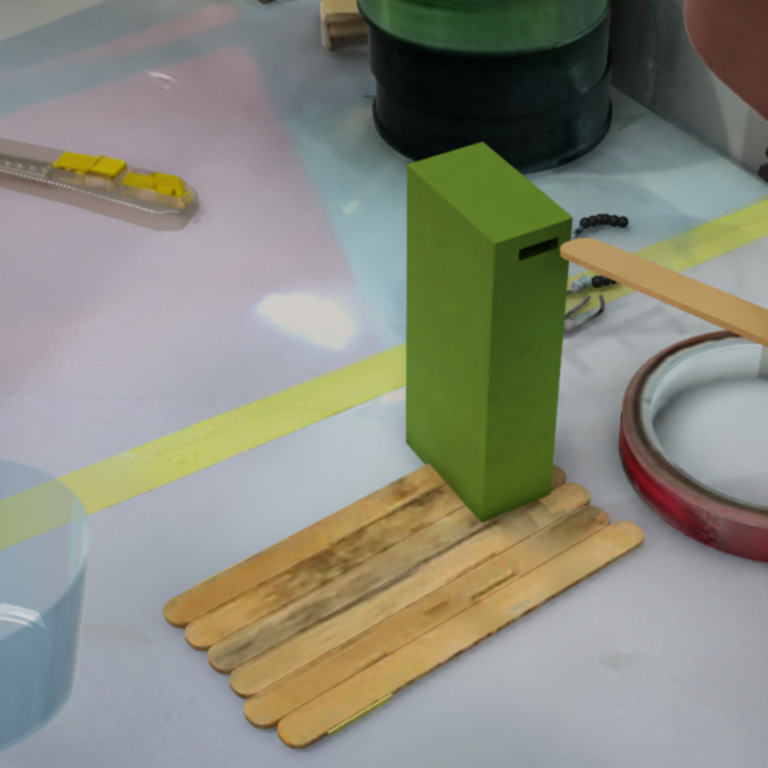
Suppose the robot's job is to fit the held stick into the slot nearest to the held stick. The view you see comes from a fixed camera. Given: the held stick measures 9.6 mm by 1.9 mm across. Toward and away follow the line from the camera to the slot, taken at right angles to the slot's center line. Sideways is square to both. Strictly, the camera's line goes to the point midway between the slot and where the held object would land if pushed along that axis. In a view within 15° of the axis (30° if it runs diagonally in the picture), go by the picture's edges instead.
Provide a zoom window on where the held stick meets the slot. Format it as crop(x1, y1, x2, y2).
crop(420, 150, 660, 390)
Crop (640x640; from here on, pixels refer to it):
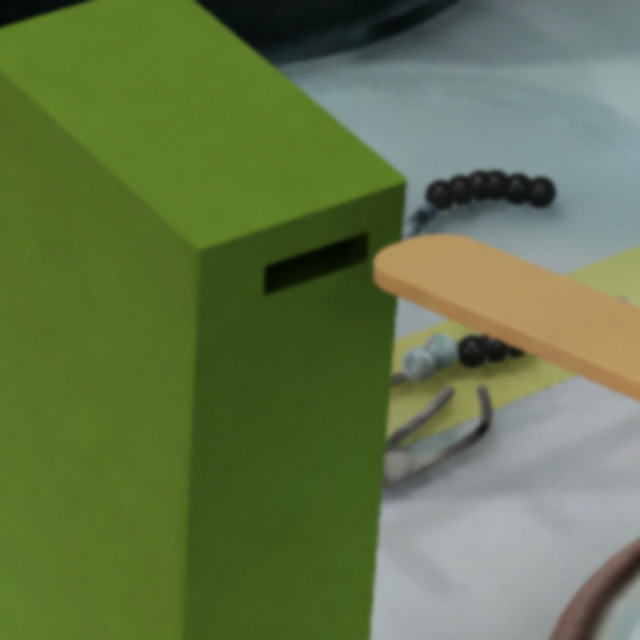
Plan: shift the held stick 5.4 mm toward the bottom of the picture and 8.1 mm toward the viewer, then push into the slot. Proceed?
No. That move goes the wrong way. Tilt the held stick's back end 12° toward the bottom of the picture and 7° away from the viewer, pivoting on its leading end. Shift the held stick 5.4 mm toward the bottom of the picture and 8.1 mm away from the viewer. Then slide it straight in.
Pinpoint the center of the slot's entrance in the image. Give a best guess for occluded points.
(316, 263)
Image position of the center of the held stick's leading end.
(398, 251)
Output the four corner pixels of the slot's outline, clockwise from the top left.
(265, 265), (369, 230), (366, 261), (263, 296)
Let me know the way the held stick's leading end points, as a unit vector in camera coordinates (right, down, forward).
[-0.54, -0.33, 0.78]
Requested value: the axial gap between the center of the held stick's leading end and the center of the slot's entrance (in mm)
13.6
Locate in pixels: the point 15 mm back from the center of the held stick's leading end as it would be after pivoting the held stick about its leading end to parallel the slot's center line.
(502, 341)
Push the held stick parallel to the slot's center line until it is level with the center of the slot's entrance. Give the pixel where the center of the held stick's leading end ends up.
(309, 175)
